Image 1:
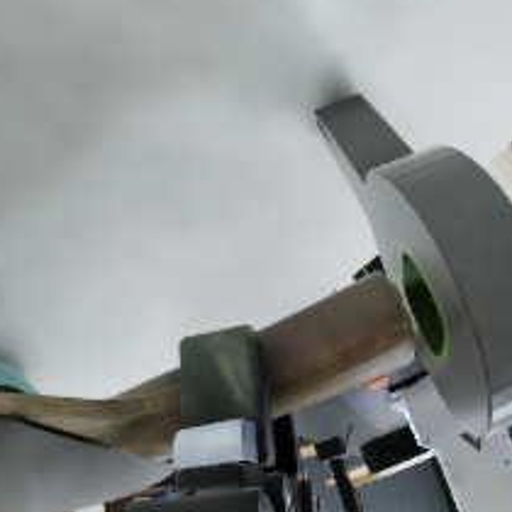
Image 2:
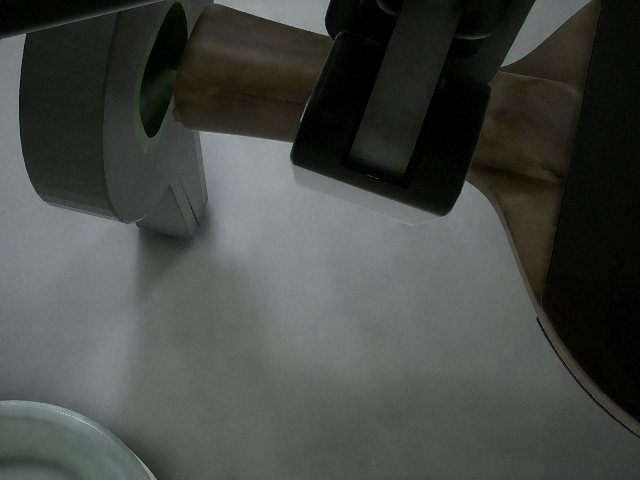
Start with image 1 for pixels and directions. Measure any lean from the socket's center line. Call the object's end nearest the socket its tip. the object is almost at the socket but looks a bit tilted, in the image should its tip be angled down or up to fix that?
its tip should be angled down.

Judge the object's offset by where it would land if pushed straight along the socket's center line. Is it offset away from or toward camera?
Away

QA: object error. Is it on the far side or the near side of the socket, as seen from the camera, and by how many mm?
Far side, 5.3 mm
